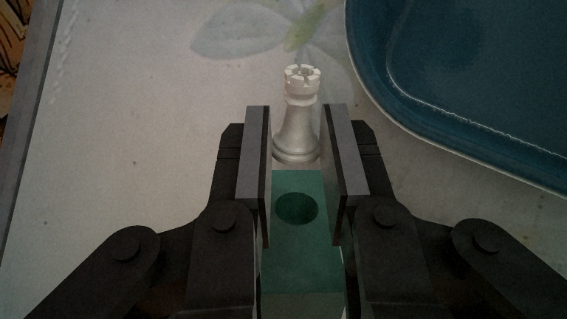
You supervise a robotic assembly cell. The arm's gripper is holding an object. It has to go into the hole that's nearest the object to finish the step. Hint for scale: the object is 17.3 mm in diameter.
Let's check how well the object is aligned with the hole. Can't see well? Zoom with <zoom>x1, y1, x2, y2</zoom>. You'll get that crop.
<zoom>180, 19, 480, 319</zoom>
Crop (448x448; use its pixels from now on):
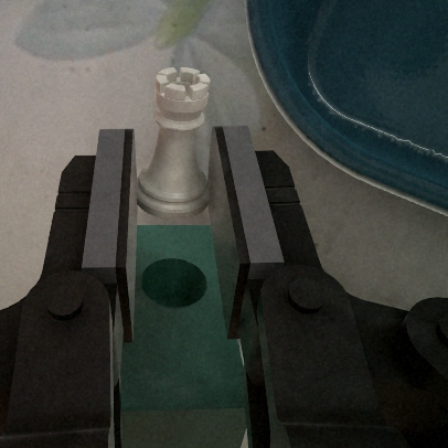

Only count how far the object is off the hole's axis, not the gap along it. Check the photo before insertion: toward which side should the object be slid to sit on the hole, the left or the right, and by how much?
The right, 2.6 mm

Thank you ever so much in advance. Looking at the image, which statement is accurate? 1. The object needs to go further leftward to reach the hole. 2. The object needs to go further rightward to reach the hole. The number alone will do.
2

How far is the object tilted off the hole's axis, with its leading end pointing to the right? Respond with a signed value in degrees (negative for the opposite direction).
-1

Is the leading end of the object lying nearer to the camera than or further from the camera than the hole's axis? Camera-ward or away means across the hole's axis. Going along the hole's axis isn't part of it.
nearer

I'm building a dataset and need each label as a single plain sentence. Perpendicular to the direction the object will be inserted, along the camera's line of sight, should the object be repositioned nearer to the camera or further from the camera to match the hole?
It should be repositioned further from the camera.
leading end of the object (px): (171, 197)
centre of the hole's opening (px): (173, 281)
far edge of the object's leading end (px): (173, 175)
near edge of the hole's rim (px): (171, 307)
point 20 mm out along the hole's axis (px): (179, 227)
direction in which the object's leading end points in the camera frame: [-0.06, 0.78, 0.63]
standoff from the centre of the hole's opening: 3.49 cm
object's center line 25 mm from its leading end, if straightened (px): (179, 95)
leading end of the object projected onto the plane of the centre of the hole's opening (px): (162, 300)
